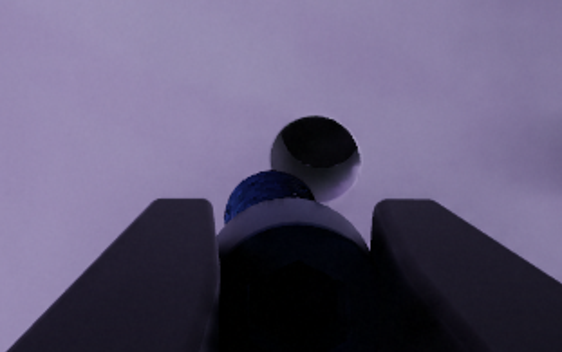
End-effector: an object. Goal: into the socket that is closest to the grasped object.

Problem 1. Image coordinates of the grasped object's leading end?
(271, 215)

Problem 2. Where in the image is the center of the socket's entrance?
(315, 159)

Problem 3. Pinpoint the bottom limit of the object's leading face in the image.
(270, 261)

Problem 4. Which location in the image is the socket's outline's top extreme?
(316, 116)

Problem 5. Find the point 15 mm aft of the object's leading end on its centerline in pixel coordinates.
(283, 262)

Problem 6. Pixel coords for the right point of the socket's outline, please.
(359, 161)

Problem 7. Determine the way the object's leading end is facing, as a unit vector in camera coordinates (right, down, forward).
[0.00, -0.11, 0.99]

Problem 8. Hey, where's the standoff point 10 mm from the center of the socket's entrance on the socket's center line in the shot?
(310, 186)

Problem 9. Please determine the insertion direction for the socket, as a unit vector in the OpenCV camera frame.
[0.14, -0.16, 0.98]

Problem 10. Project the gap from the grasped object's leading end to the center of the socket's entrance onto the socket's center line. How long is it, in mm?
Hard to tell from nearly end-on: roughly 18 to 35 mm. A side view would help.

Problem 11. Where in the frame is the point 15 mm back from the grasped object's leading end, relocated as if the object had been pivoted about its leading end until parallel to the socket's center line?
(256, 271)

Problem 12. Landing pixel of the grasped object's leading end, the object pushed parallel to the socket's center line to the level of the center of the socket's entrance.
(289, 143)

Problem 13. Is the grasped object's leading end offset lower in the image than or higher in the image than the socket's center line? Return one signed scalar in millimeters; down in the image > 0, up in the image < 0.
-1.6

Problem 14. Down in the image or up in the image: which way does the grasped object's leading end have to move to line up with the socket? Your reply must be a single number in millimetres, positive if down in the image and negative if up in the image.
1.6

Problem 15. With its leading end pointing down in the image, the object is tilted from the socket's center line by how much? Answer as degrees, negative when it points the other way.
2.8

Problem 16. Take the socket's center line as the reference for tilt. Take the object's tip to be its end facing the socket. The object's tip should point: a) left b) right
b

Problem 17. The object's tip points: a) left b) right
a

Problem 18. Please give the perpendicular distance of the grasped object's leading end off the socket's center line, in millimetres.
3.0
